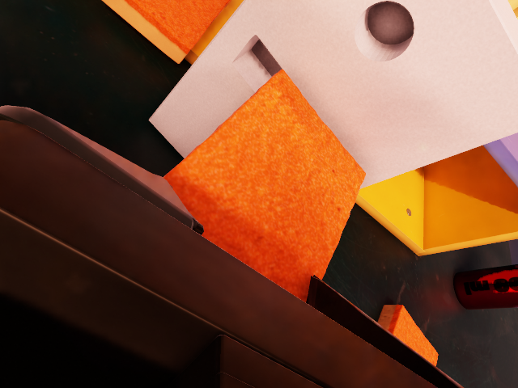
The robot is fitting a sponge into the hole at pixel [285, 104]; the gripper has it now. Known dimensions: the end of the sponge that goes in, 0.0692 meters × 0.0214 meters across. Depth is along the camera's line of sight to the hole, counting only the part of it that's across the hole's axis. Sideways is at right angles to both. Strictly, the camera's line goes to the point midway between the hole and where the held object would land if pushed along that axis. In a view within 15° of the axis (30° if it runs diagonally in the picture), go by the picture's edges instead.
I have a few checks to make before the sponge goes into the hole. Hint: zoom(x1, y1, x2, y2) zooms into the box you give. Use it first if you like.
zoom(190, 0, 510, 320)
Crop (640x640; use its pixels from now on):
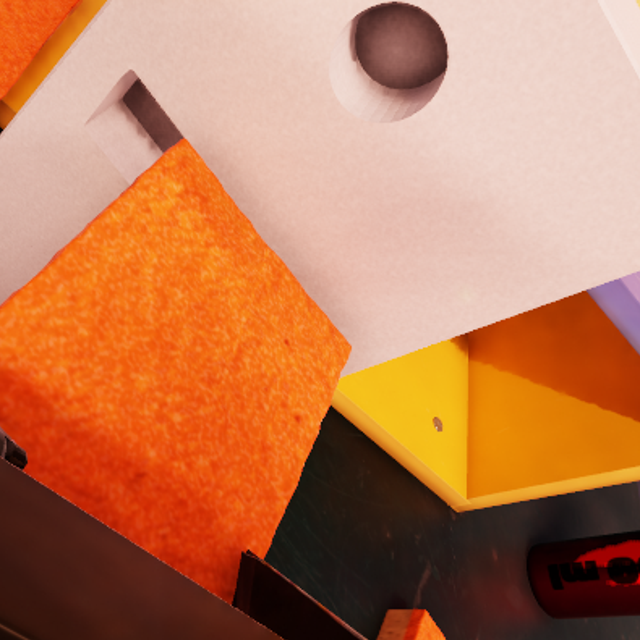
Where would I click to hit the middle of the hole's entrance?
(191, 208)
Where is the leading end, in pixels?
(246, 265)
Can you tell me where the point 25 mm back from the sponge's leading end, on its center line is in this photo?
(208, 319)
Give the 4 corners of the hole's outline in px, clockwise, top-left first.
(131, 67), (302, 292), (241, 323), (79, 122)
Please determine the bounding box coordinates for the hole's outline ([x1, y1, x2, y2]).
[79, 67, 302, 323]
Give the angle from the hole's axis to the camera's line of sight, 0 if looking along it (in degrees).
36
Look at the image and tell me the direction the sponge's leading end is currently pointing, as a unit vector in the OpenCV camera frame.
[0.46, -0.62, 0.64]
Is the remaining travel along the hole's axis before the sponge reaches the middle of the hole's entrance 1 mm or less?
no
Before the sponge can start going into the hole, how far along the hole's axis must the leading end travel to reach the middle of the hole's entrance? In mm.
5 mm
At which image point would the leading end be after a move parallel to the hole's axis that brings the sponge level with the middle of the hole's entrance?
(252, 256)
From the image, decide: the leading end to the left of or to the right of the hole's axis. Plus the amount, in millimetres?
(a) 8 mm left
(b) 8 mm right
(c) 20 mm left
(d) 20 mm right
d
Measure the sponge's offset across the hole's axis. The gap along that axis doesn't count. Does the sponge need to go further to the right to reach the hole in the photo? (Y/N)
N
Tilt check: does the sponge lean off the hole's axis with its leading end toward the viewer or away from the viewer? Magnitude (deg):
1 deg away
